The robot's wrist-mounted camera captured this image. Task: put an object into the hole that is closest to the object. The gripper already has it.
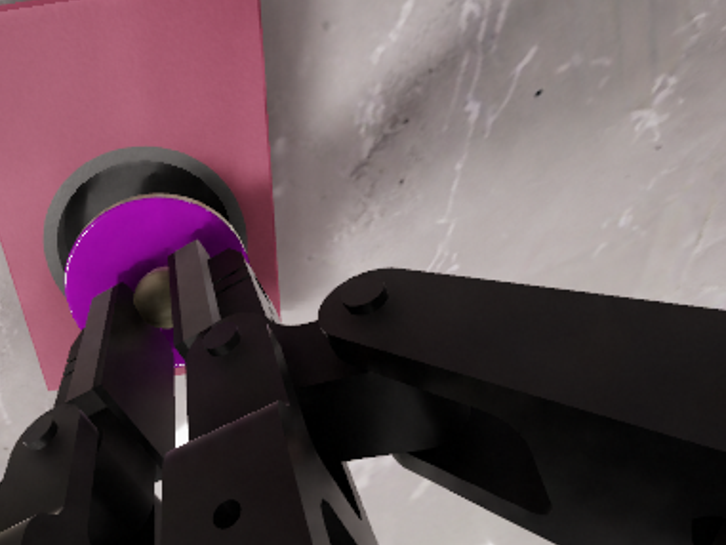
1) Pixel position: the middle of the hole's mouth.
(146, 248)

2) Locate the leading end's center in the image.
(159, 283)

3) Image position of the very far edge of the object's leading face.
(151, 361)

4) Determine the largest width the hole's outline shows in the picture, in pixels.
177 px

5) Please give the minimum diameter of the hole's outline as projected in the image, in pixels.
162 px

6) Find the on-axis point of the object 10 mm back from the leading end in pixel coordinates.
(158, 302)

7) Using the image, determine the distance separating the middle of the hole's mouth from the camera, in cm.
13.2 cm

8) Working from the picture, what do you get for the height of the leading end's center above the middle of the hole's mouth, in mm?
10 mm

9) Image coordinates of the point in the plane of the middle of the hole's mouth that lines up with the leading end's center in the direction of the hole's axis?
(160, 264)

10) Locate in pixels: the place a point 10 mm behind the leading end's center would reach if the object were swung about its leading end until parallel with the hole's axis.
(158, 304)

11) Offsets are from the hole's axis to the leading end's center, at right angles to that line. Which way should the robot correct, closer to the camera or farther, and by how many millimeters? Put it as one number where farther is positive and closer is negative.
-4 mm

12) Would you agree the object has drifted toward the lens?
No

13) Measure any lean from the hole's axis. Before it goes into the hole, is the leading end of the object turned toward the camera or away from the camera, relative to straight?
away

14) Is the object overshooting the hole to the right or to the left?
right

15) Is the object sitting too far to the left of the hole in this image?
No

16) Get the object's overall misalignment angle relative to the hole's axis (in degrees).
3°
